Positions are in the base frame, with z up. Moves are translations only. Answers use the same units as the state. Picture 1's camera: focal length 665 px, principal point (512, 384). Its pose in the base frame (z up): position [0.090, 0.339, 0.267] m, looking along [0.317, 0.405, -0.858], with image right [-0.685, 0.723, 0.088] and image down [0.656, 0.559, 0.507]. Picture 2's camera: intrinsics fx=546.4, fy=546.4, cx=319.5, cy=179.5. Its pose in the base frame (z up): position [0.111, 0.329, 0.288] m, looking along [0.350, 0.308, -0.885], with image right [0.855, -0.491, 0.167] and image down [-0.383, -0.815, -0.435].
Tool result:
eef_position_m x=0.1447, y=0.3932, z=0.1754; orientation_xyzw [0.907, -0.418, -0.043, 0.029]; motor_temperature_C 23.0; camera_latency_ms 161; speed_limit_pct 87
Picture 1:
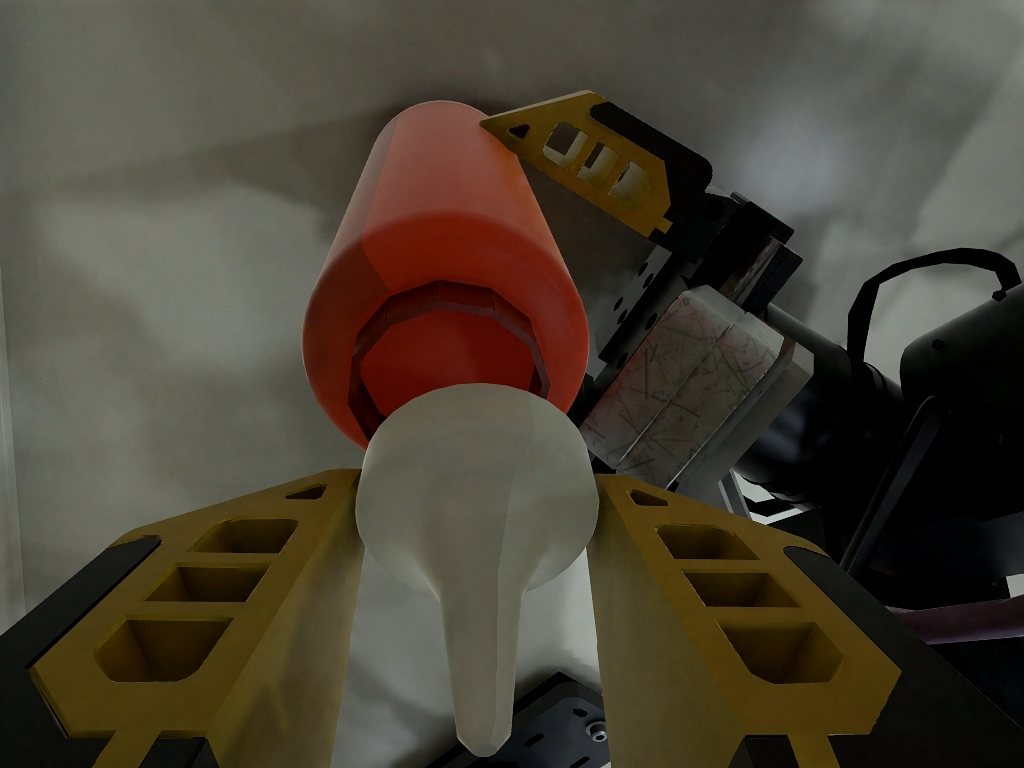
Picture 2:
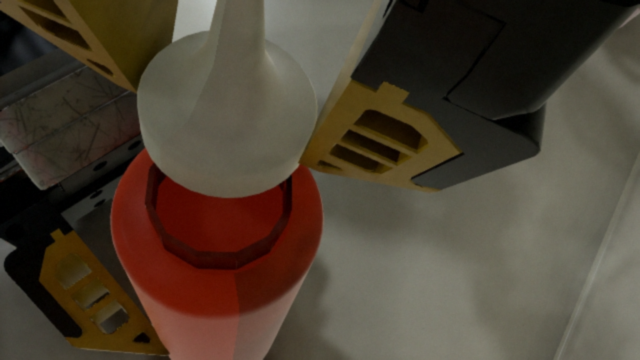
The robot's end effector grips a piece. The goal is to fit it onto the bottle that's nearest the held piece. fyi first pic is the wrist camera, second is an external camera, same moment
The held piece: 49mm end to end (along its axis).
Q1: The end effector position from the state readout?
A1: x=0.1447, y=0.3932, z=0.1754
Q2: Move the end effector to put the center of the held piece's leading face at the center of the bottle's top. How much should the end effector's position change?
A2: x=-0.0081, y=-0.0135, z=-0.0028
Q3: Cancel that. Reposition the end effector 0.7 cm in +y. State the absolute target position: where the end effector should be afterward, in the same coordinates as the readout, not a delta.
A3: x=0.1447, y=0.4002, z=0.1754
